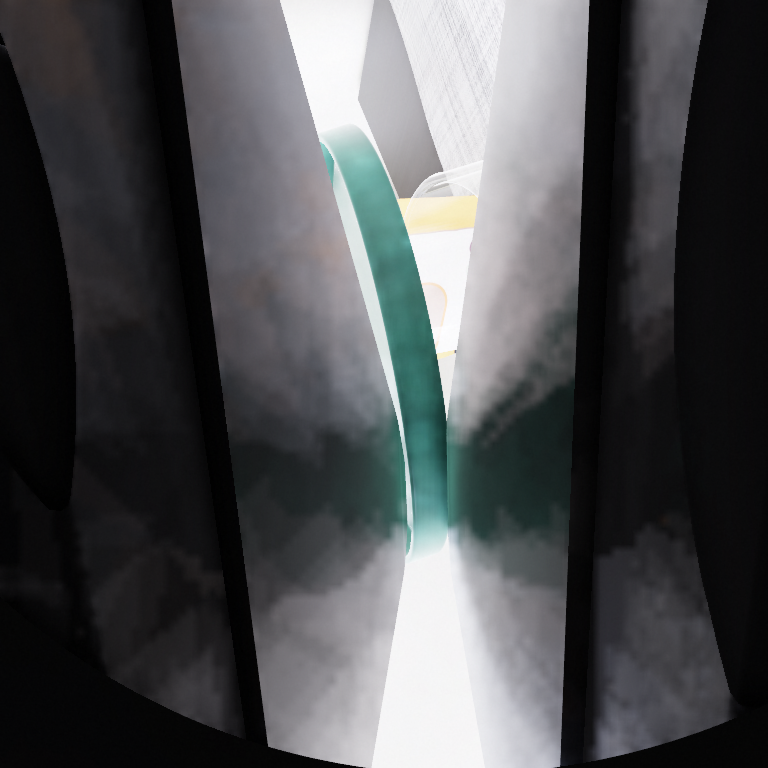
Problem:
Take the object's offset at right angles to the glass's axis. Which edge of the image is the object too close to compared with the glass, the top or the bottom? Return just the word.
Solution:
top
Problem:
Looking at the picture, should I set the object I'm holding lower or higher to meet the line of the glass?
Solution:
lower
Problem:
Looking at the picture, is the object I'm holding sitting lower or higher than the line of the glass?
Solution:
higher
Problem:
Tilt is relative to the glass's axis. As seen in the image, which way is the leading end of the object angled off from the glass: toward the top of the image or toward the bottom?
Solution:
bottom
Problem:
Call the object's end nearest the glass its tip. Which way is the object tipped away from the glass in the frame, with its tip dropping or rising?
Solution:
dropping
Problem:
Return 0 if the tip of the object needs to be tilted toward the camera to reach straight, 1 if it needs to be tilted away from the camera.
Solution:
1
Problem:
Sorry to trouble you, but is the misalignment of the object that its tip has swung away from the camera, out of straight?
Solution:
No
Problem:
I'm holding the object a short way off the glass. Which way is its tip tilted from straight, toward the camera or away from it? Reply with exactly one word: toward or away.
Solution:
toward
